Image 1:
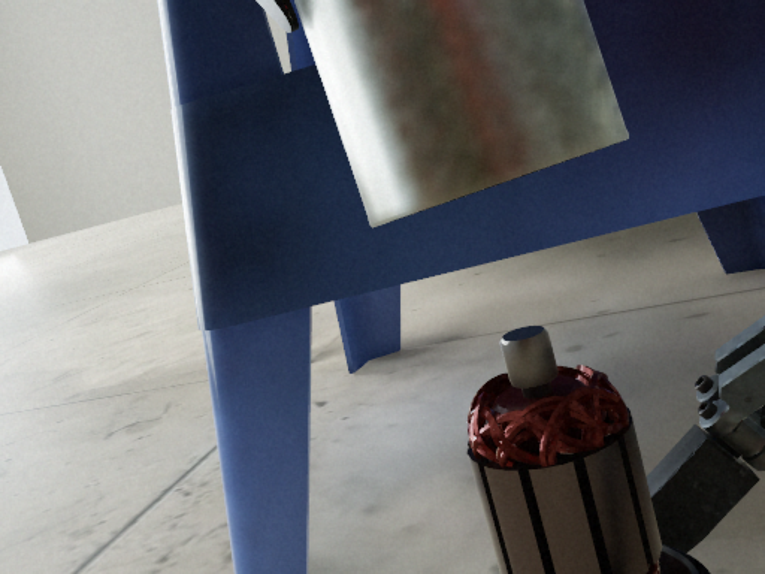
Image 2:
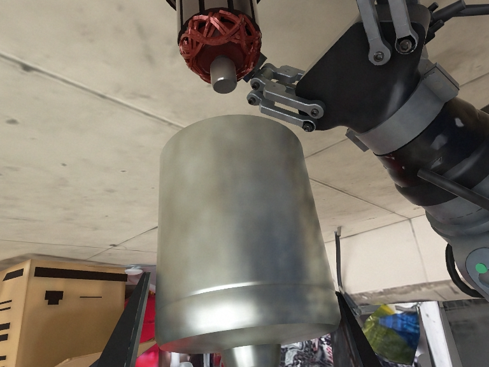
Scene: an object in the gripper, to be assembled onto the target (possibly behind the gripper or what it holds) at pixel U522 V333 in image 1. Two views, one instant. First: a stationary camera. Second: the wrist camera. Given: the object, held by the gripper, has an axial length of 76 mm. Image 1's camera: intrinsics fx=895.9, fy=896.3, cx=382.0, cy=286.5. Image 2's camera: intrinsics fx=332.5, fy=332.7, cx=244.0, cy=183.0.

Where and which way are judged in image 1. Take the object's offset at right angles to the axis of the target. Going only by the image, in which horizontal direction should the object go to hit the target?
Leftward

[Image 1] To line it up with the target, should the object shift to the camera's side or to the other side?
the other side

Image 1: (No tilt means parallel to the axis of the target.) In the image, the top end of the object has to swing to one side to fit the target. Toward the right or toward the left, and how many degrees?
Toward the right, 4°

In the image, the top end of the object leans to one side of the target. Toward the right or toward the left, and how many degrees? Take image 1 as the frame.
Toward the left, 4°

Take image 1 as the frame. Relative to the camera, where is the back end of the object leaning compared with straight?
Away from the camera

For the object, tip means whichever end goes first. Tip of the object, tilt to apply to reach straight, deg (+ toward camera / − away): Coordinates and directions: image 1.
-7°
